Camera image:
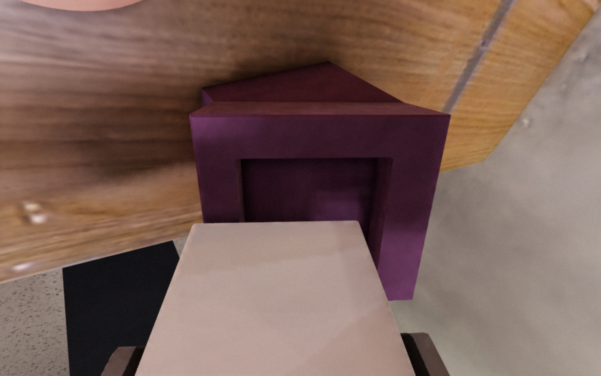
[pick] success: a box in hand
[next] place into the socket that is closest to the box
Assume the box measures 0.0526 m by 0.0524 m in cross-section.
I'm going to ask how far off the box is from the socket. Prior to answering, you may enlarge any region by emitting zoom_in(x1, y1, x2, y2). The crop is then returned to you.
zoom_in(70, 16, 430, 376)
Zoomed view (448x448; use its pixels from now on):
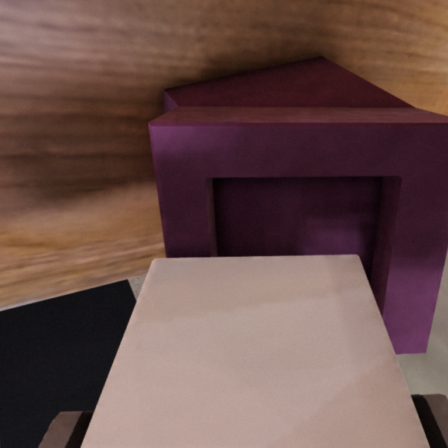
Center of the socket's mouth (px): [302, 263]
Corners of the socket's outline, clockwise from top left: [204, 177], [402, 175], [380, 331], [217, 339]
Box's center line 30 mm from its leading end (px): [259, 432]
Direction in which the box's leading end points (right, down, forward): [-0.07, -0.54, 0.84]
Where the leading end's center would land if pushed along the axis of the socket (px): [258, 302]
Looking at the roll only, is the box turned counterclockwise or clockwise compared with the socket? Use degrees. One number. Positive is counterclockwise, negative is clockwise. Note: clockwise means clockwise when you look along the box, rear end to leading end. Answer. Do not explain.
0
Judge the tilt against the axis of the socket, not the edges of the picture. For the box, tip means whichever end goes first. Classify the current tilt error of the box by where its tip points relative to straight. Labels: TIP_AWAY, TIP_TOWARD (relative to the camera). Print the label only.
TIP_TOWARD
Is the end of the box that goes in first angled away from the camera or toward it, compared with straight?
toward
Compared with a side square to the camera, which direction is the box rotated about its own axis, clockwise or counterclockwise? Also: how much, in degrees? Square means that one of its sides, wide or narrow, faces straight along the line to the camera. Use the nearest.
Counterclockwise, 1°
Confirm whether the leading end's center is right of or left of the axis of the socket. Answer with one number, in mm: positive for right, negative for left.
-15.0
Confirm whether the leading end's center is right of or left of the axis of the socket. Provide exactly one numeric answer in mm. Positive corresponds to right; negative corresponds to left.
-15.0
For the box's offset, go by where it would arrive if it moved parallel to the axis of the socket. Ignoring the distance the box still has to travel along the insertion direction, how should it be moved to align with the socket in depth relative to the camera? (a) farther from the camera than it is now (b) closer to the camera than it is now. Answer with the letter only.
b
